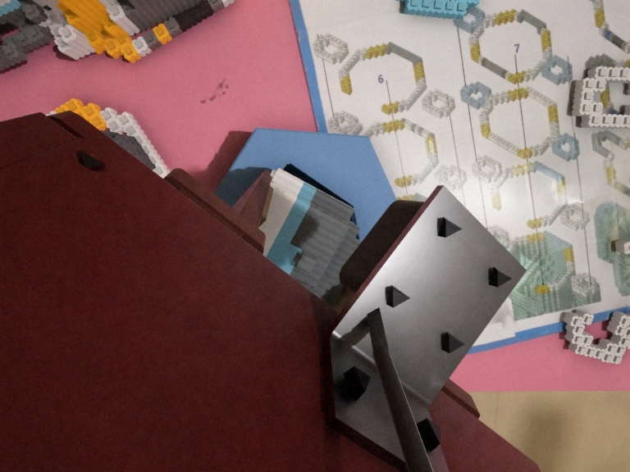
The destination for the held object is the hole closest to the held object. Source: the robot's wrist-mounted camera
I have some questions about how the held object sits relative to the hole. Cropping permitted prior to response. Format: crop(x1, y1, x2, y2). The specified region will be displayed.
crop(240, 140, 470, 370)
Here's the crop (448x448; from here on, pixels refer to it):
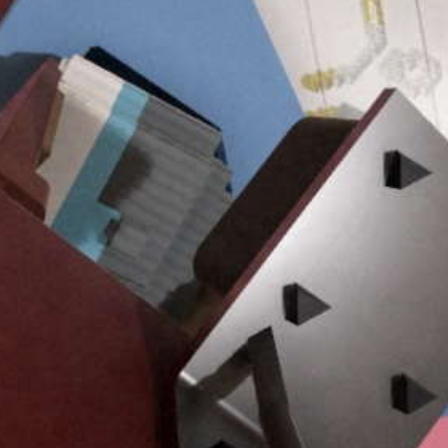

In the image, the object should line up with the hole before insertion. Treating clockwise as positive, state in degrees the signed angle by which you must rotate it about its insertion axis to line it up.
+6°

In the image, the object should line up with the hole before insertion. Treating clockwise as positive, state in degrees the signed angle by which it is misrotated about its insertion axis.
-6°

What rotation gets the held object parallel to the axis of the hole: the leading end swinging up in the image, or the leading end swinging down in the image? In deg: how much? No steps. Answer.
Down, 1°
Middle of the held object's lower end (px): x=121, y=179

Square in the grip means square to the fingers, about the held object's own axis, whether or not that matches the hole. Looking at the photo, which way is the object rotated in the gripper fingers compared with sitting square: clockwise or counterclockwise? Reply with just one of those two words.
counterclockwise

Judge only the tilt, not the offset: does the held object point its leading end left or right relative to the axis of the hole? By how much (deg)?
Left, 1°
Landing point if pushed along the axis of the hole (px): x=120, y=173
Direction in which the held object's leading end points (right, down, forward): [-0.06, -0.19, 0.98]
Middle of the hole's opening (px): x=128, y=171
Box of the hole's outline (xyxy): [13, 46, 229, 294]
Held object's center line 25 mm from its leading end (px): x=125, y=202
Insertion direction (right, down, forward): [-0.05, -0.17, 0.99]
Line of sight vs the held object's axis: 10°

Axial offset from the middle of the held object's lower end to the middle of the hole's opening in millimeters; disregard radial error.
Can't tell exactly from nearly end-on: roughly 0 to 15 mm. A side view would help.
